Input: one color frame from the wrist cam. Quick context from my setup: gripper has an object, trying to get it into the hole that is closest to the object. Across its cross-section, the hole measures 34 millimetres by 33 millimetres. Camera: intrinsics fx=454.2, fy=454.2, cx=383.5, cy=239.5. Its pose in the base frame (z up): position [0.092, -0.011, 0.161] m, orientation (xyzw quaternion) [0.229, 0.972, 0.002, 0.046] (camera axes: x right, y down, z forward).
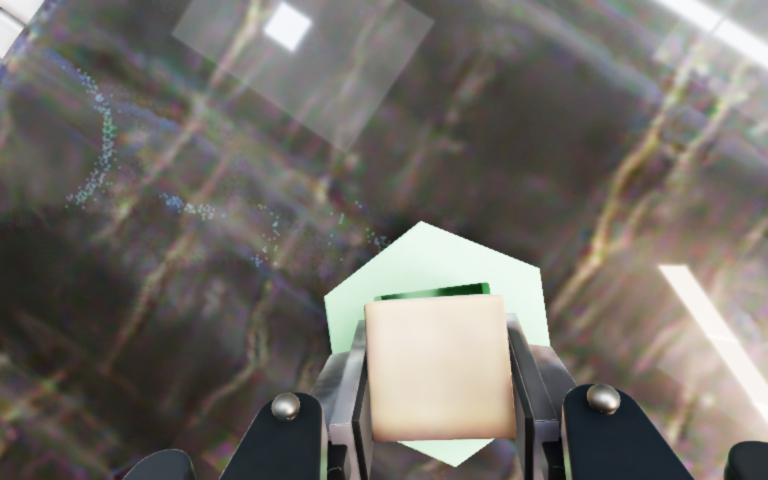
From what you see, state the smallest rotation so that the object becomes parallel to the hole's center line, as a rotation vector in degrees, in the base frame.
[-8, 2, 0]
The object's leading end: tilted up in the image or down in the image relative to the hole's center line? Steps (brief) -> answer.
Leading end at (437, 348)
30 mm back along its center line: (437, 365)
If it were straight, that would be at (441, 384)
The difference has a component of 18.4 px up in the image
At about 4.5 px/mm, that's 18.4 / 4.5 = 4.1 mm
Its tail end leans asin(4.1 / 30) = 8° that way, so its leading end points down in the image
=> Down
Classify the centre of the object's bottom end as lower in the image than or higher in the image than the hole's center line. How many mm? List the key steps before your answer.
Leading end at (437, 348), hole at (438, 345)
Gap along the axis ≈ 2.8 mm
Pushed straight in, it lands at (437, 346)
Its miss has a component of 1.2 px down in the image
Scale that way ≈ 3.4 px/mm
Offset = 1.2 / 3.4 = 0.4 mm
=> 0.4 mm lower
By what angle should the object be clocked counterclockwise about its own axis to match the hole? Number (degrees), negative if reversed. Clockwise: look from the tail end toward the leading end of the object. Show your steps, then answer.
Across its leading end, its midline runs from (384, 351) to (492, 346)
Matched to the hole, that would run from (385, 354) to (491, 342)
So it's rolled about 4° clockwise
=> 4
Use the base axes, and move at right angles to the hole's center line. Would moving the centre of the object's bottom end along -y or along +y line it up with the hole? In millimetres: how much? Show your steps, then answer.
Move right ≈ 0.2 mm, along [-0.89, 0.45, 0.00]
Move down in the image ≈ -0.4 mm, along [0.45, 0.89, 0.00]
y: 0.2 × 0.45 + -0.4 × 0.89 = -0.3 mm
=> 0.3 mm -y
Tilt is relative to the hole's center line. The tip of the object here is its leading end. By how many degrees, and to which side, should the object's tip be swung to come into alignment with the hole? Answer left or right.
2 degrees, left
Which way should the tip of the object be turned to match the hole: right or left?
Left
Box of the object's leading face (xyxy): [381, 293, 496, 404]
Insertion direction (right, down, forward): [0.09, -0.03, 1.00]
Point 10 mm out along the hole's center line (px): (439, 354)
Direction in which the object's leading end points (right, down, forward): [0.12, 0.11, 0.99]
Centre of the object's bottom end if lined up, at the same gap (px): (438, 347)
